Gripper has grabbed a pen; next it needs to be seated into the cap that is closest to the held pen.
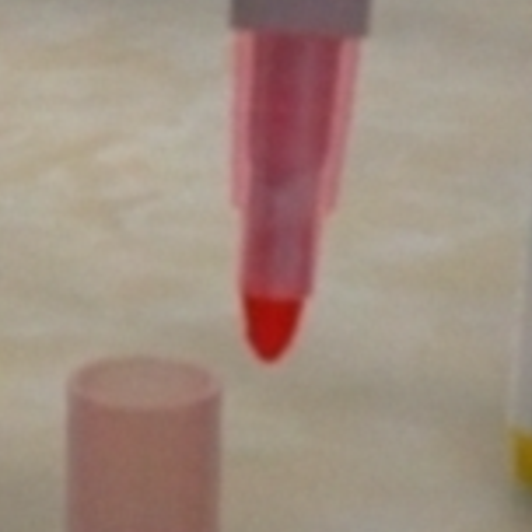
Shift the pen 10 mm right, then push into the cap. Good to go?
No. That move goes the wrong way. Tilt the pen's upper end 3° left and 12° closer to the camera, pivoting on its bottom. Shift the pen 10 mm left. Then push it straight in.
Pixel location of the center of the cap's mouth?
[145, 380]
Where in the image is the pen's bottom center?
[267, 363]
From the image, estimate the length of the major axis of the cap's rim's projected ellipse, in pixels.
132
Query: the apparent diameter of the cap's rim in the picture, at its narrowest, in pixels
46
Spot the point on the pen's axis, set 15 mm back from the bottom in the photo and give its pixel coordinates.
[284, 177]
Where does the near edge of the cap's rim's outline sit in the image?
[142, 404]
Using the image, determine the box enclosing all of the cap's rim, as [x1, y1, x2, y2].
[78, 357, 210, 403]
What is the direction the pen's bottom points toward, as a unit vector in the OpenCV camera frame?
[-0.08, 0.99, 0.15]
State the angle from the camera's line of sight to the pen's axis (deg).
82
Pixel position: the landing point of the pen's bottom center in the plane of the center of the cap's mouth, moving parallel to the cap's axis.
[267, 385]
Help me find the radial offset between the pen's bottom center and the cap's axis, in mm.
10
